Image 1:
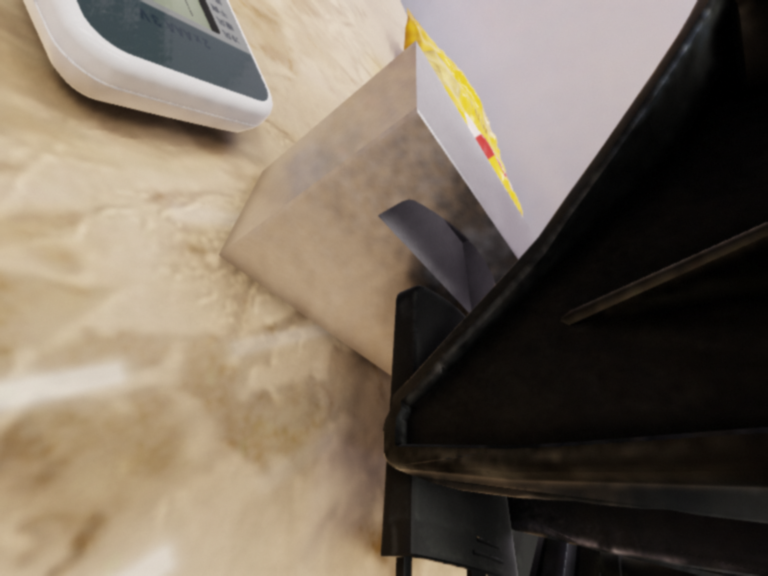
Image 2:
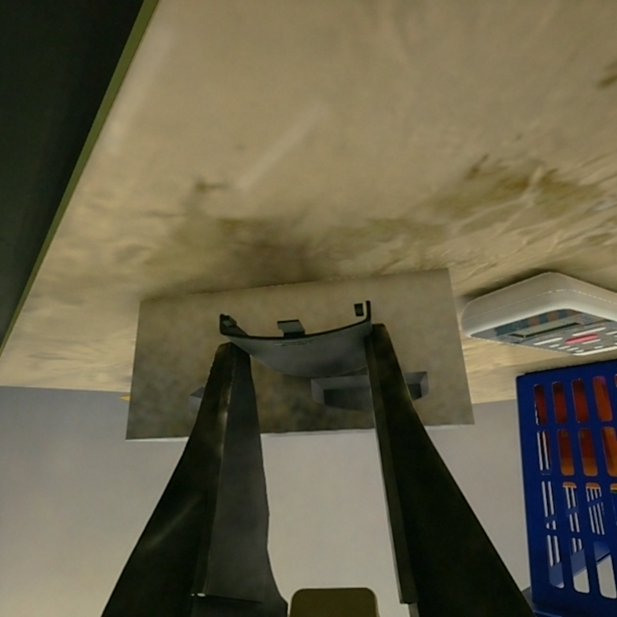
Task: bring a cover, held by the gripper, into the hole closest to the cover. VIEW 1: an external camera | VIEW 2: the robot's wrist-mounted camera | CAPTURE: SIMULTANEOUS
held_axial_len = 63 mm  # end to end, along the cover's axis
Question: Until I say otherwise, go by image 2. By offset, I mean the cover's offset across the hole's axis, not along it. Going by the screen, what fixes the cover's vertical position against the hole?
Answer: Bring it lower
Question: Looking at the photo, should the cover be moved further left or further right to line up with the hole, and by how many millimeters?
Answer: Further right, 17 mm
